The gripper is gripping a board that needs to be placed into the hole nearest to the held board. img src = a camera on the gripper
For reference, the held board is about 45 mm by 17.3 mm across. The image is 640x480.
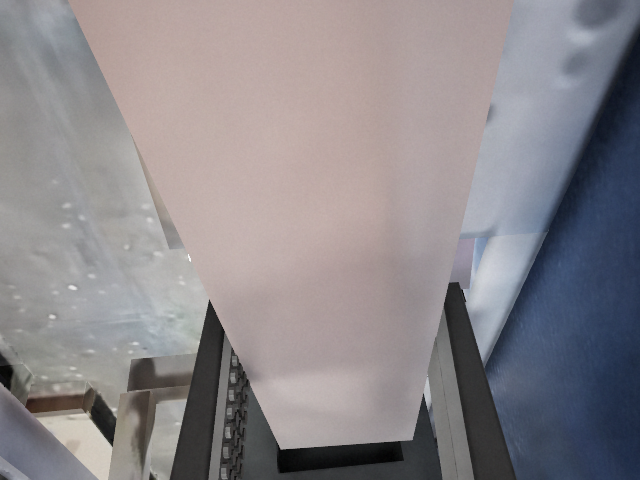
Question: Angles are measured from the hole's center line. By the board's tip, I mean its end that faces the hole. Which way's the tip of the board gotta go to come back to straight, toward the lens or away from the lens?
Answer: Toward

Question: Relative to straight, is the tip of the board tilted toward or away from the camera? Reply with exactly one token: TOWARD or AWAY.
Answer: AWAY
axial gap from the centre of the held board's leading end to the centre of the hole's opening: 17.0 mm
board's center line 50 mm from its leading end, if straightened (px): (351, 347)
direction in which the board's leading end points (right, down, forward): [0.07, 0.58, 0.81]
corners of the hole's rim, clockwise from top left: (275, 424), (394, 412), (403, 460), (277, 473)
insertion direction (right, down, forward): [0.00, 0.65, 0.76]

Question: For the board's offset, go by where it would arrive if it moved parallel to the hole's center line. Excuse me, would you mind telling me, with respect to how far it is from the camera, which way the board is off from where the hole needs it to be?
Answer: Too far from the camera

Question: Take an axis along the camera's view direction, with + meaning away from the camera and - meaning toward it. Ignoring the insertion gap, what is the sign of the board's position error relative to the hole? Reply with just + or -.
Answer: +
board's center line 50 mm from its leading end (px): (338, 362)
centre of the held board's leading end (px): (344, 419)
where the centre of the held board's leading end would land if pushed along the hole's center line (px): (342, 437)
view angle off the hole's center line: 20.6°
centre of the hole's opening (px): (338, 442)

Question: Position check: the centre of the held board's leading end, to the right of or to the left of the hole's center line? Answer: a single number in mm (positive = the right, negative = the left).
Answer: 1.5

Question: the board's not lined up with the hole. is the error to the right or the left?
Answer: to the right

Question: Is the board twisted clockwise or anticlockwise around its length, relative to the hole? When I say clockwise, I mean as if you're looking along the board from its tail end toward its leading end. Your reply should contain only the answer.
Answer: clockwise

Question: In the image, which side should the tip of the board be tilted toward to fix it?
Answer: Left

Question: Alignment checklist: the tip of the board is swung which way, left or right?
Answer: right
